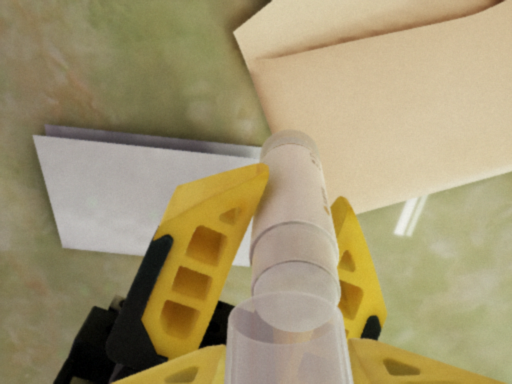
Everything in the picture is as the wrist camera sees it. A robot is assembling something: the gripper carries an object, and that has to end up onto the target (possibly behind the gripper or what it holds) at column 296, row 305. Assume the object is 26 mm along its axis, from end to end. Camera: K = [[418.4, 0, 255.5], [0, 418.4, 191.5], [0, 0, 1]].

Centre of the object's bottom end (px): [285, 320]
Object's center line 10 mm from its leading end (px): [287, 365]
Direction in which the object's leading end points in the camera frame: [0.00, -0.71, 0.70]
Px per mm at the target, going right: 4.2
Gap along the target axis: 7.2 mm
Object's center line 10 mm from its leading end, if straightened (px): [286, 357]
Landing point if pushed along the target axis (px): [284, 297]
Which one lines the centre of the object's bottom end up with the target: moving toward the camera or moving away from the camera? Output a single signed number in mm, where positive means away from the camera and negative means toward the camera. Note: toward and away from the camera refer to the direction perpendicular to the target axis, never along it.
2.6
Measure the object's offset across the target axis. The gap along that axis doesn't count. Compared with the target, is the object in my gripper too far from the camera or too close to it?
It's too close to the camera.
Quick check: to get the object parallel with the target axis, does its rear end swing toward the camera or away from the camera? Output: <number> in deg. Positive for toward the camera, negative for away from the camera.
17
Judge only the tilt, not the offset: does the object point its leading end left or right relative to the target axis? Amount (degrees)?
0 degrees
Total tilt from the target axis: 17 degrees
